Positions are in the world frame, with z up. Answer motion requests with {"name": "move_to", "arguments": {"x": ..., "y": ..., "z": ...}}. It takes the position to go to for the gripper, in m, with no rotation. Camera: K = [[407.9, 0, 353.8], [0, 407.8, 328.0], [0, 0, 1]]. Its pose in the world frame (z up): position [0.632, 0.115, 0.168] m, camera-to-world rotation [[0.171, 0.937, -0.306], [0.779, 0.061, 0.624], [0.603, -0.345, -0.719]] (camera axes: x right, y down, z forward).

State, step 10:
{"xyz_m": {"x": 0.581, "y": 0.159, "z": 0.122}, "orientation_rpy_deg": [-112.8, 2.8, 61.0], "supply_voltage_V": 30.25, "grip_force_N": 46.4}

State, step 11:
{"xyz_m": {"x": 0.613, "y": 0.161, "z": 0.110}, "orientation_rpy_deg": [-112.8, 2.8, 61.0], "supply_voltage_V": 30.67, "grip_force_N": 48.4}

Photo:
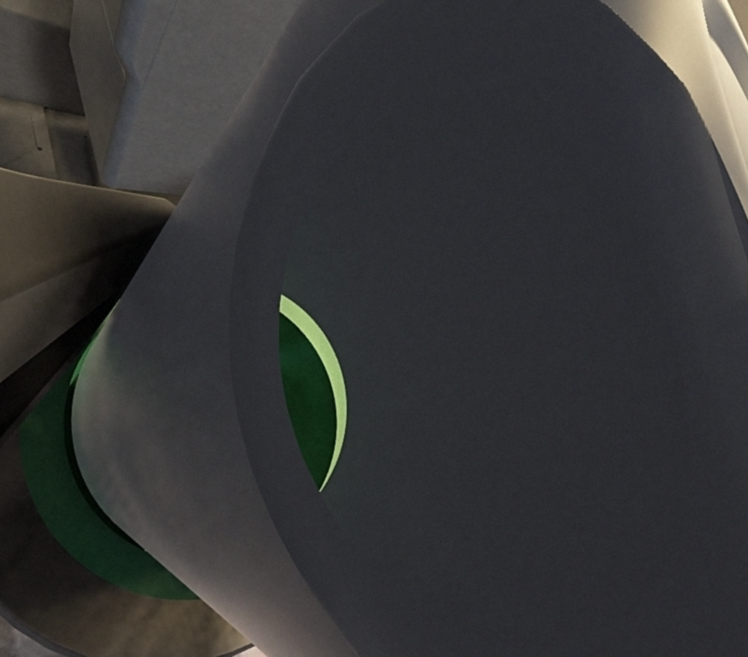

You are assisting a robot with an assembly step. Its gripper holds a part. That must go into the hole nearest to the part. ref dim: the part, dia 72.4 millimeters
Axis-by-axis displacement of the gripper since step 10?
{"x": 0.032, "y": 0.002, "z": -0.012}
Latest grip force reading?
48.4 N
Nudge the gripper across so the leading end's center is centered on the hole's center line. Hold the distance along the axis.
{"name": "move_to", "arguments": {"x": 0.612, "y": 0.162, "z": 0.110}}
